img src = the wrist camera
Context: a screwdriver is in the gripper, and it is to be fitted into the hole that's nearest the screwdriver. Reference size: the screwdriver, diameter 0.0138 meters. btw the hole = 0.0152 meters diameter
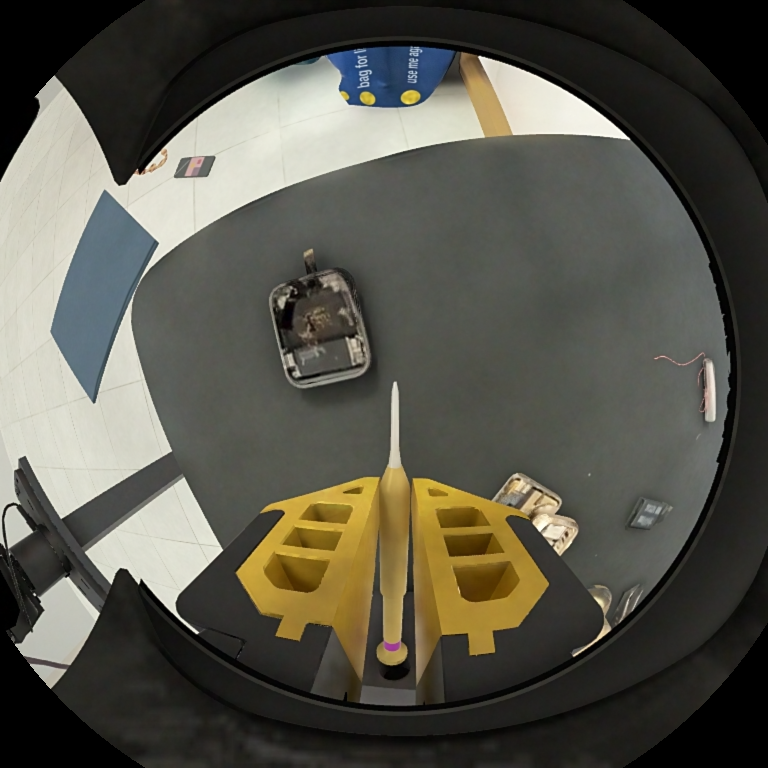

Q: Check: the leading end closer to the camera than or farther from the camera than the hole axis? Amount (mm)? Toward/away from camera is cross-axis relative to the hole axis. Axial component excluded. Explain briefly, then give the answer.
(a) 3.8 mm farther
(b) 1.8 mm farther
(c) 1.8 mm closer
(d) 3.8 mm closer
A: Leading end at (391, 654), hole at (394, 667)
Gap along the axis ≈ 7.4 mm
Pushed straight in, it lands at (394, 661)
Its miss has a component of 6.1 px farther from the camera
Scale that way ≈ 1.62 px/mm
Offset = 6.1 / 1.62 = 3.8 mm
So: a
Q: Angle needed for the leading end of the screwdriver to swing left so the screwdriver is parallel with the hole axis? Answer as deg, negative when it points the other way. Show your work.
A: Leading end at (391, 654)
50 mm back along its center line: (393, 588)
If it were straight, that would be at (371, 591)
The difference has a component of 21.3 px right
At about 2.7 px/mm, that's 21.3 / 2.7 = 7.9 mm
Its rear end leans asin(7.9 / 50) = 9° that way, so its leading end points left
So: -9
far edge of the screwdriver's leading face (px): (388, 643)
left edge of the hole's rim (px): (378, 671)
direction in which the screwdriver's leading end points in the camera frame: [0.00, 0.99, 0.15]
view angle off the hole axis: 29°
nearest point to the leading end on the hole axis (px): (392, 661)
